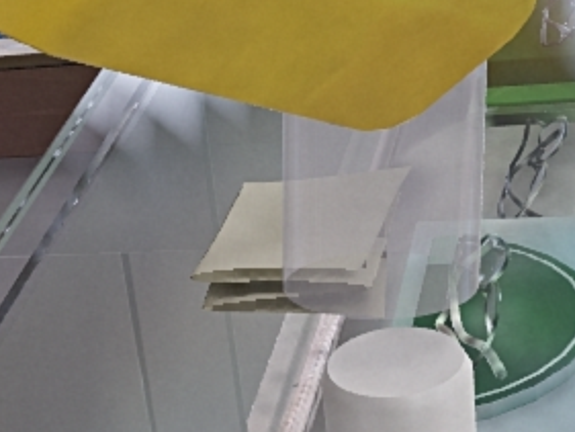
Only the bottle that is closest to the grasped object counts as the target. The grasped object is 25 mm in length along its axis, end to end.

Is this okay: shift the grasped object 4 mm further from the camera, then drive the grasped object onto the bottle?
Not yet. That move goes the wrong way. Swing the grasped object's tail end 5° to the left and 7° nearer to the camera, pivoting on its bottom. Shift the grasped object 4 mm nearer to the camera. Then guide it straight on.
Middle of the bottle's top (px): (395, 359)
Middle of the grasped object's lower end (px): (380, 284)
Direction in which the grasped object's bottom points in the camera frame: [0.08, 0.87, 0.49]
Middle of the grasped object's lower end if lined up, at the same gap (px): (391, 305)
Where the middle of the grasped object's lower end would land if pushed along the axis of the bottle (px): (384, 337)
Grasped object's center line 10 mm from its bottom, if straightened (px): (371, 174)
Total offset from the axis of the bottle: 4 mm
